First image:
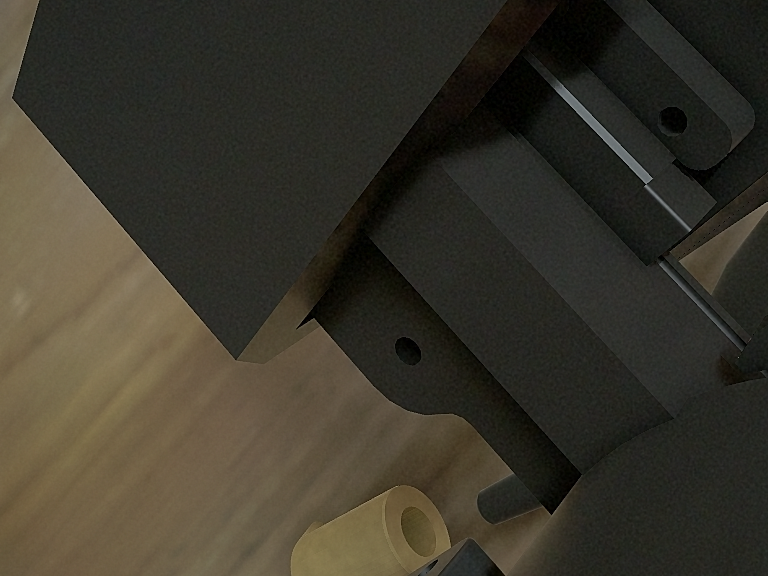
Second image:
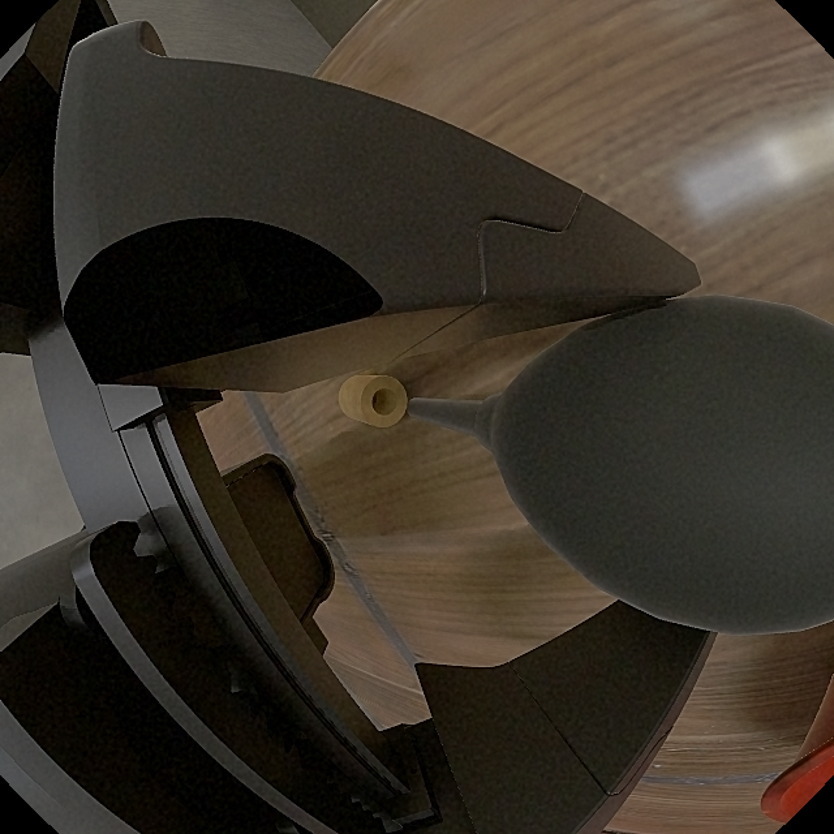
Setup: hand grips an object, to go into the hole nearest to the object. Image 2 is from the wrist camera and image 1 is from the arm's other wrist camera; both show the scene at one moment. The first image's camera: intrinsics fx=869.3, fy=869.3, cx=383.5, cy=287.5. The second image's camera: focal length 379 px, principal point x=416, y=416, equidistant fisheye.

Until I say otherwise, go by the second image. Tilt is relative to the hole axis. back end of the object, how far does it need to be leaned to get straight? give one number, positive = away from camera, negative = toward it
-4.2°
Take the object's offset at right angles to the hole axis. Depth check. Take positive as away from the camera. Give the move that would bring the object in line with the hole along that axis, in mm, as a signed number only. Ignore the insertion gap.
-5
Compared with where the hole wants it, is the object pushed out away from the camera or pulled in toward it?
Pushed out
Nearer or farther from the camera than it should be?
farther
